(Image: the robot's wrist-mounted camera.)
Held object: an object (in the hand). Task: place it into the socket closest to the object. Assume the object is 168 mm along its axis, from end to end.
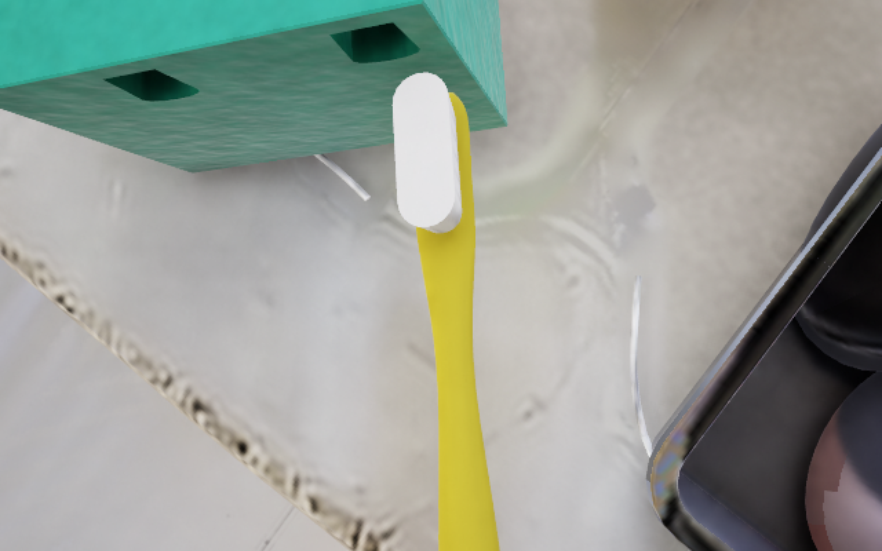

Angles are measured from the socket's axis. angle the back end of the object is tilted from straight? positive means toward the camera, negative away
+7°
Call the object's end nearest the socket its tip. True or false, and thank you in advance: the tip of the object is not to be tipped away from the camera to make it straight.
True
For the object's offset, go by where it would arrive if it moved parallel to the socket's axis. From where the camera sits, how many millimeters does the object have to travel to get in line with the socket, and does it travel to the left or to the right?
9.7 mm, to the left
